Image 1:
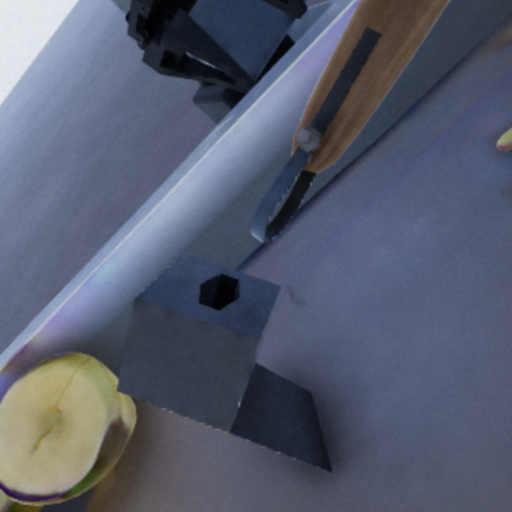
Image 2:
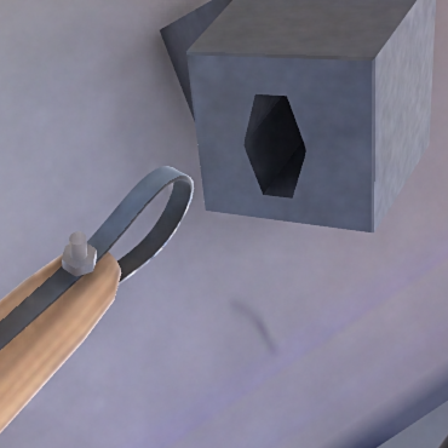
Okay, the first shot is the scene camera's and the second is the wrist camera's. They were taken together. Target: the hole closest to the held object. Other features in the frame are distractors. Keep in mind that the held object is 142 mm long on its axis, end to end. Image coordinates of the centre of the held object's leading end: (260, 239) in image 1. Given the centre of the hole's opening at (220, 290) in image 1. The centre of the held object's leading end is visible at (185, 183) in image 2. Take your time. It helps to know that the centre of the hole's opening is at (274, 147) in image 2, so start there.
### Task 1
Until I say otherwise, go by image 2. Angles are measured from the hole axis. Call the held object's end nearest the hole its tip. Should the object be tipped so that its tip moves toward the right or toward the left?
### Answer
Its tip should move toward the left.

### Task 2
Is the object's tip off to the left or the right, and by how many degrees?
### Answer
The right, 7°

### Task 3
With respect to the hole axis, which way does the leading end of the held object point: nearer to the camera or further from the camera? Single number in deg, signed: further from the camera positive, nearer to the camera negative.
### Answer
-14

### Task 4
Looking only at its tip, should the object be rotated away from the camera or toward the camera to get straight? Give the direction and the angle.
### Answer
Away from the camera, 14°
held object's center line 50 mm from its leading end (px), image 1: (360, 72)
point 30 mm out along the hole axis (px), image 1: (245, 199)
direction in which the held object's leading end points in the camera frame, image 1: [-0.50, 0.82, 0.28]
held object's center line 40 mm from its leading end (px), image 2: (44, 319)
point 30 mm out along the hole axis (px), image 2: (207, 236)
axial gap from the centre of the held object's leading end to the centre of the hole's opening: 22 mm
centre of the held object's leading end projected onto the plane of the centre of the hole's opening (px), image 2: (234, 123)
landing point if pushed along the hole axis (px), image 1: (240, 305)
